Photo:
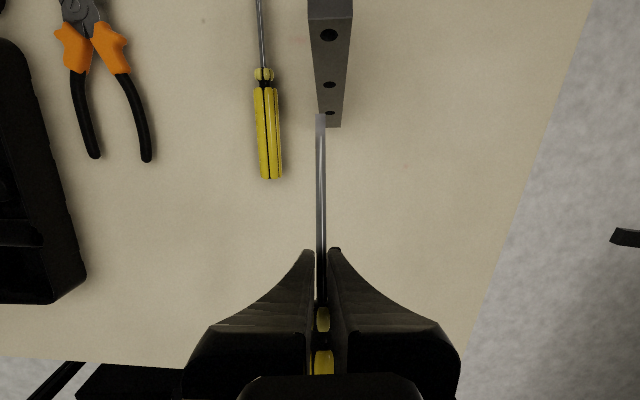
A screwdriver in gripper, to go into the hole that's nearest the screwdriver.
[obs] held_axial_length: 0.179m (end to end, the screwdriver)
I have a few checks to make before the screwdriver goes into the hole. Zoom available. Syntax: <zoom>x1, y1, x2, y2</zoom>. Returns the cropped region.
<zoom>260, 60, 390, 190</zoom>
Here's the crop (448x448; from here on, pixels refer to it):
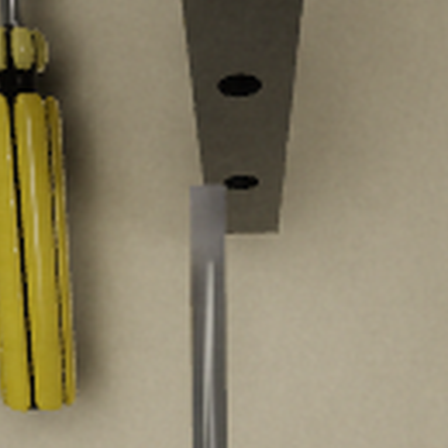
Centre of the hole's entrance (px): (239, 85)
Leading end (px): (207, 186)
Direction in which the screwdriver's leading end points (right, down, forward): [-0.01, -1.00, 0.04]
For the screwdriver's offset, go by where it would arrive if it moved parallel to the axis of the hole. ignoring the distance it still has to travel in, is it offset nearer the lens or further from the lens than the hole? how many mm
nearer the lens, 5.3 mm
